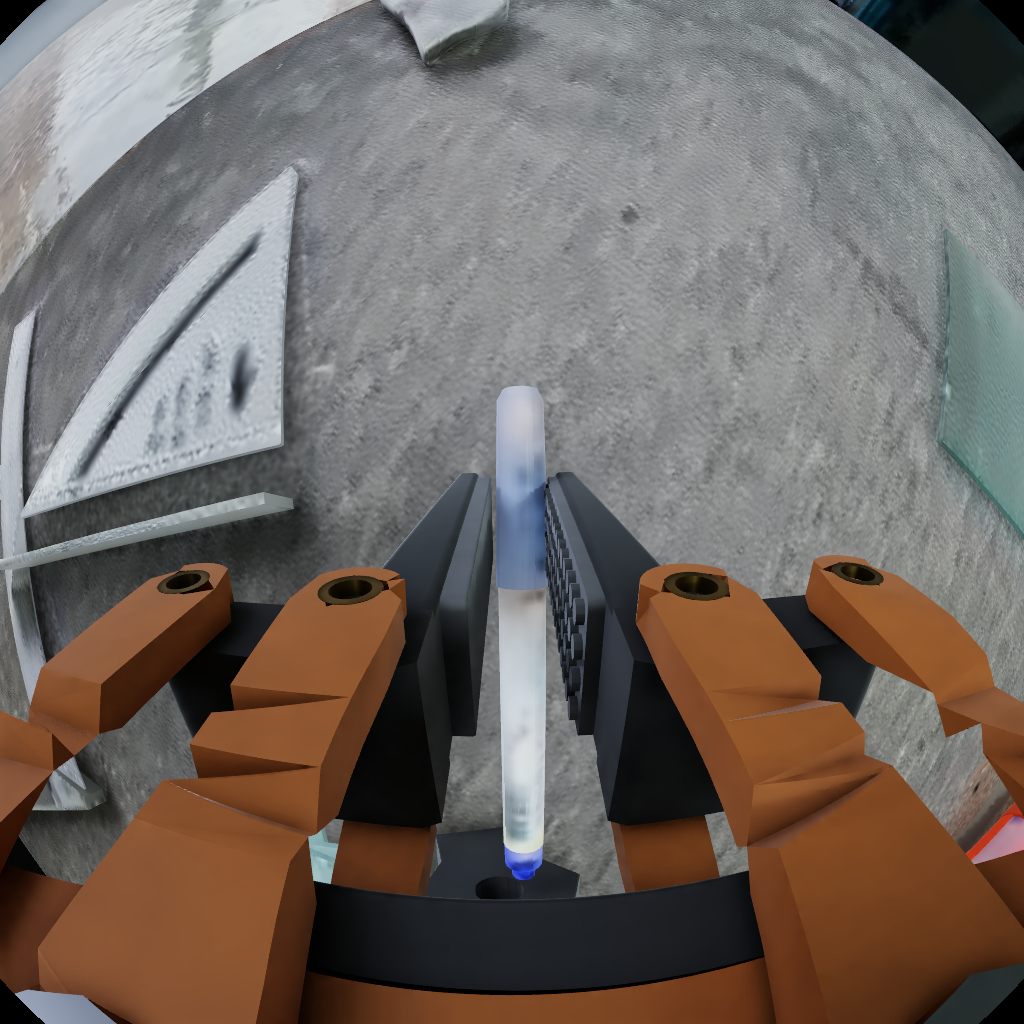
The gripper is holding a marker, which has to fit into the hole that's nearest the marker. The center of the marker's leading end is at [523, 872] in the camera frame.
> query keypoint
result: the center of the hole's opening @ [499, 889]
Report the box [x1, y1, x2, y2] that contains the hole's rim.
[474, 876, 523, 903]

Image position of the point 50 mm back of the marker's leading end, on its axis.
[523, 730]

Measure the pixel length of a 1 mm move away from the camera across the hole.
1.8

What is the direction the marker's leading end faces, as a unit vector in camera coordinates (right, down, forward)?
[0.01, 1.00, 0.02]

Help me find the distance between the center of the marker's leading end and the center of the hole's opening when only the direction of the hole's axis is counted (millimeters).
9 mm

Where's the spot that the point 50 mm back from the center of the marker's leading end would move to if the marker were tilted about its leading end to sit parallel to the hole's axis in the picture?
[522, 719]

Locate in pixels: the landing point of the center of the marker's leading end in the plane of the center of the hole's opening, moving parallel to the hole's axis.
[523, 895]

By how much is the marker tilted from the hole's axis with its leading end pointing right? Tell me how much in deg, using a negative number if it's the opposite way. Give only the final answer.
0

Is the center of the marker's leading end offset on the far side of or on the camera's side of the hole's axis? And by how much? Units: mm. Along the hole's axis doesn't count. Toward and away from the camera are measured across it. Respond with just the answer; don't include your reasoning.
Camera's side, 3 mm

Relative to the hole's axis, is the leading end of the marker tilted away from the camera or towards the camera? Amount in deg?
Away, 9°
